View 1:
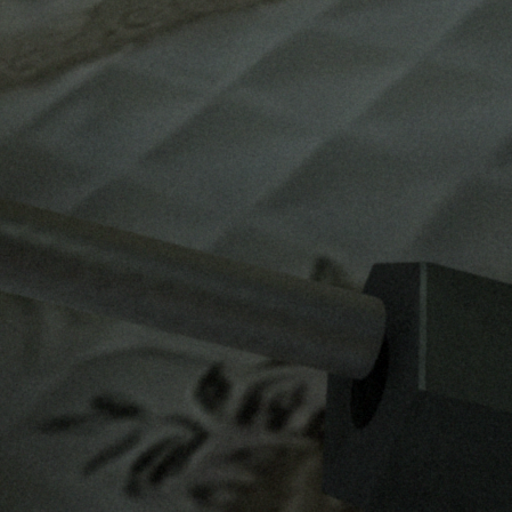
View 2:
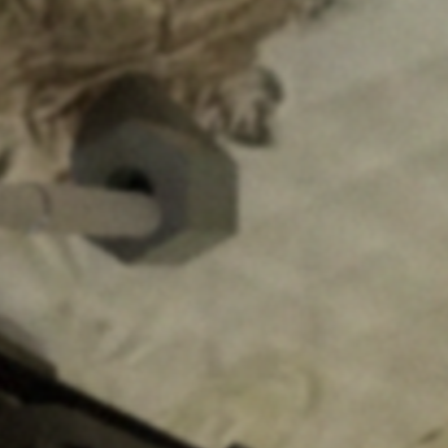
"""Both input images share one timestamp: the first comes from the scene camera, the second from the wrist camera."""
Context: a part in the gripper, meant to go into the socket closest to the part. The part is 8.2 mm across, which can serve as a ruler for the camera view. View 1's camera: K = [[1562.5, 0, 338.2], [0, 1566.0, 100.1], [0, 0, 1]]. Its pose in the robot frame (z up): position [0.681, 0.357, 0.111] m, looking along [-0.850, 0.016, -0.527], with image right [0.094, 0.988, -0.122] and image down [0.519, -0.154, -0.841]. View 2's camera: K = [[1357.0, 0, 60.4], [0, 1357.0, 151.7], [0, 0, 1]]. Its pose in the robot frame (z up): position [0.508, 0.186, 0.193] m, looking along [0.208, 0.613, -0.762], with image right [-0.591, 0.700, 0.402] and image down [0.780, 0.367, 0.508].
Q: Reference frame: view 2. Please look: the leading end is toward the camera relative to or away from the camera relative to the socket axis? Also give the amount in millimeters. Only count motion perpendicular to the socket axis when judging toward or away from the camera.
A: Toward, 4.2 mm
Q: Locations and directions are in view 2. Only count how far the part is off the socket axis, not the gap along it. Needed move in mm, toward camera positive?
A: -4.2 mm
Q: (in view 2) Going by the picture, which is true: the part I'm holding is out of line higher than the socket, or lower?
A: lower
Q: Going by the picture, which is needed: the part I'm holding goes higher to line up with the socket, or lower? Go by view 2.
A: higher
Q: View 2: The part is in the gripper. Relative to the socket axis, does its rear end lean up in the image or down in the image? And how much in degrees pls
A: 0°
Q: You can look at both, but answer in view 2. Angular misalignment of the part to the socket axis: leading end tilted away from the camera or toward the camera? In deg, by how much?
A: 0°
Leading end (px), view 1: (368, 338)
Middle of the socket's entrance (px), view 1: (369, 379)
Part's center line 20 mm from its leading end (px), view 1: (177, 289)
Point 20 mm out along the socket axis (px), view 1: (183, 334)
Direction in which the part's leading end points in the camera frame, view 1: [0.92, 0.28, 0.28]
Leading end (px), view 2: (140, 215)
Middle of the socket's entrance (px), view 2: (127, 191)
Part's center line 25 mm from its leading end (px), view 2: (88, 211)
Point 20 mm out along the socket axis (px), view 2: (86, 186)
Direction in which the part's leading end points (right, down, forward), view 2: [0.41, 0.07, 0.91]
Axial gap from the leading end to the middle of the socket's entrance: 2.6 mm
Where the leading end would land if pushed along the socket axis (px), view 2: (145, 215)
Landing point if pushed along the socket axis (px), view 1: (392, 344)
